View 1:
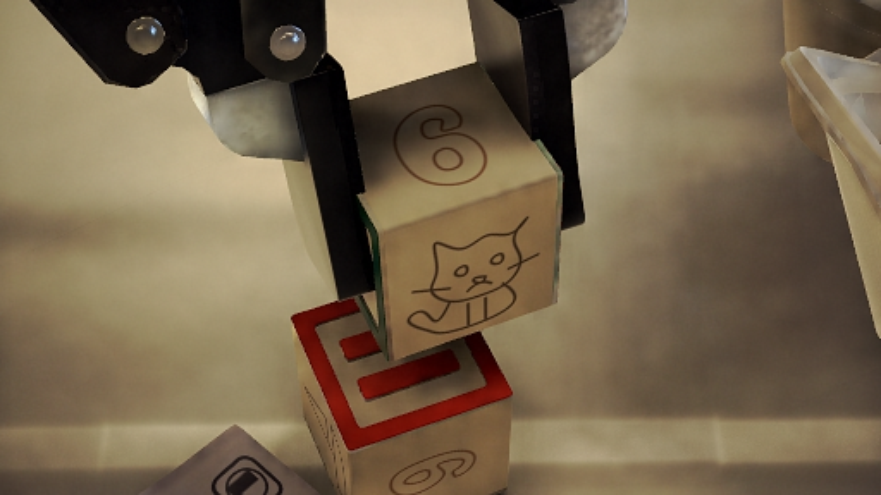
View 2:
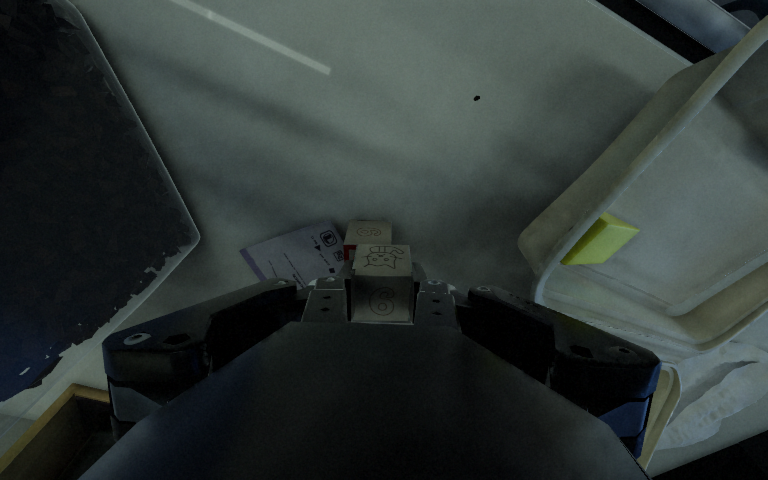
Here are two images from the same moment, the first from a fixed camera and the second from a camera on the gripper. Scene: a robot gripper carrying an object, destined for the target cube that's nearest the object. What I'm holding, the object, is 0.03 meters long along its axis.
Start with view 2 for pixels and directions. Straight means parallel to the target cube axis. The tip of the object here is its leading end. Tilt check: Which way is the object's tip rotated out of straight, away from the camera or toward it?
The tip is rotated 4° away from the camera.

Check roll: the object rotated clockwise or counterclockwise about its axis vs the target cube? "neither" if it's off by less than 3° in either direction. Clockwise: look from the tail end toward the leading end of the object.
neither

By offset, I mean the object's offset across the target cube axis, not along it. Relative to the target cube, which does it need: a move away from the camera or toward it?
away

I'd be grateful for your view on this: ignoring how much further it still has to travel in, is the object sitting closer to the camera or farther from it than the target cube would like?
closer

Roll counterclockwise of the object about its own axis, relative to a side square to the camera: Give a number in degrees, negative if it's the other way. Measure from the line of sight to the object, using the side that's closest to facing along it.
1
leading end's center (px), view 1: (438, 272)
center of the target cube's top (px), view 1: (399, 353)
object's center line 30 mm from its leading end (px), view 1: (432, 140)
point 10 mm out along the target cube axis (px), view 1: (397, 317)
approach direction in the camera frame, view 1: [0.01, 0.64, 0.77]
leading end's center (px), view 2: (382, 265)
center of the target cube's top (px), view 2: (367, 265)
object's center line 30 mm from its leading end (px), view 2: (381, 299)
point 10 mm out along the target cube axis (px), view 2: (366, 275)
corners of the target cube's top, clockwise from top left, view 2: (342, 244), (391, 246), (389, 284), (345, 282)
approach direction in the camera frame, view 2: [0.02, -0.54, 0.84]
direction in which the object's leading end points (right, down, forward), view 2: [0.02, -0.49, 0.87]
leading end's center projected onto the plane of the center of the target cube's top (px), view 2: (383, 256)
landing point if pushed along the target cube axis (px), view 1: (438, 305)

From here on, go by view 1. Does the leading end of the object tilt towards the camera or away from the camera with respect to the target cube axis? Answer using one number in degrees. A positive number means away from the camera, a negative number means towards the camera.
-4

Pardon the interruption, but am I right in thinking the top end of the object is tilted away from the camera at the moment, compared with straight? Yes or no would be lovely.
Yes
